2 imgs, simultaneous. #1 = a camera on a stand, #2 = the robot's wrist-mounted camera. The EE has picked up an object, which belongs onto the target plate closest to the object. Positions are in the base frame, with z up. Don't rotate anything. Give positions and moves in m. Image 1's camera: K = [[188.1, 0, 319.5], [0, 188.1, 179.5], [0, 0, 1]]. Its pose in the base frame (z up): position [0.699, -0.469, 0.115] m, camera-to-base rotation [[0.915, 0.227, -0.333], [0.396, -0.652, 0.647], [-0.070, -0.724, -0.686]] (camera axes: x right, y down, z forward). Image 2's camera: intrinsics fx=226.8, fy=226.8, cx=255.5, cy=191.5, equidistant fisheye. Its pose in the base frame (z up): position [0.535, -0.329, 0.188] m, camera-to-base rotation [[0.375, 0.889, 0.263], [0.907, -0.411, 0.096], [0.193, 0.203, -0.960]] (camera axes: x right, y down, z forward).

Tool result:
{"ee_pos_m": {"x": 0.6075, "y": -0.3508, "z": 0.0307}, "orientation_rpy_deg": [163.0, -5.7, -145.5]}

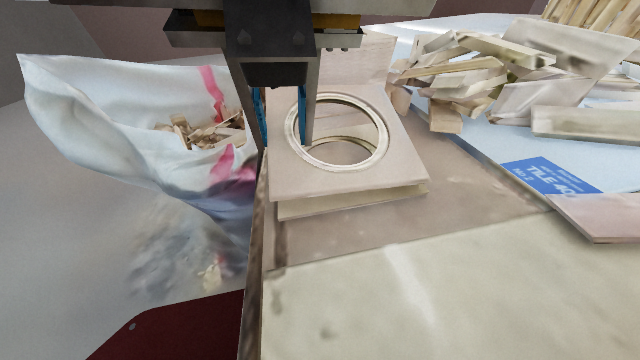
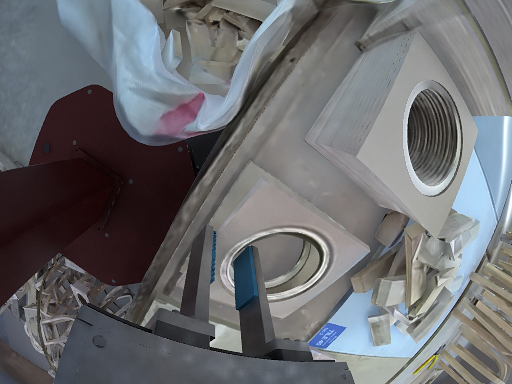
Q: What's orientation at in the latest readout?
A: [163.0, -5.7, -145.5]
